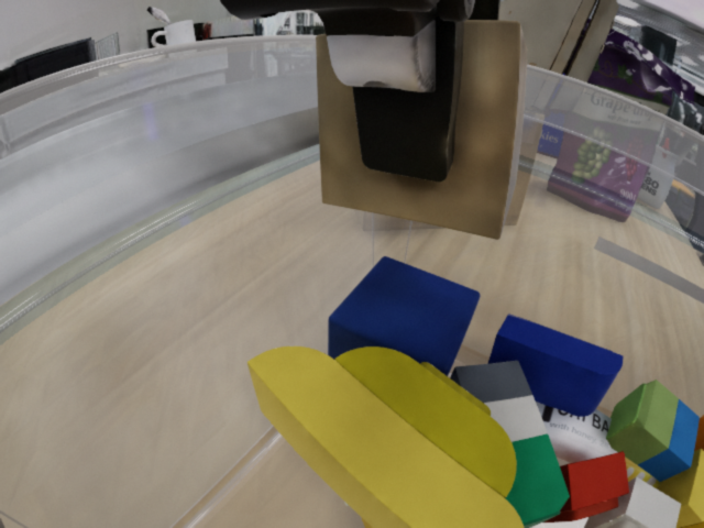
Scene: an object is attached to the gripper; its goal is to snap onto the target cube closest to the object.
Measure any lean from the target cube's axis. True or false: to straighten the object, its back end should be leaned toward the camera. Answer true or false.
true

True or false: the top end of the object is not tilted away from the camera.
False

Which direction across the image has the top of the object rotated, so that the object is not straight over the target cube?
Left

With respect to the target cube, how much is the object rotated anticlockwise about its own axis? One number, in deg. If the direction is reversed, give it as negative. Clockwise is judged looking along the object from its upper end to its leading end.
-4

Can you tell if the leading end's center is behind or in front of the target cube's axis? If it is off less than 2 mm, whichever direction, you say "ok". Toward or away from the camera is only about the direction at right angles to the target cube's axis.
ok
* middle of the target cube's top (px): x=411, y=303
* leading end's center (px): x=429, y=192
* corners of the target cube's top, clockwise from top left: x=383, y=253, x=482, y=290, x=448, y=372, x=326, y=316
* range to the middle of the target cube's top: 14.3 cm
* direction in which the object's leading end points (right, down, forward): [0.05, 0.87, 0.50]

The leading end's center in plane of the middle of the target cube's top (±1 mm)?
no
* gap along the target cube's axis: 49.3 mm
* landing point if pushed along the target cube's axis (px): x=407, y=300
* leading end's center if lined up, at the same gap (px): x=434, y=195
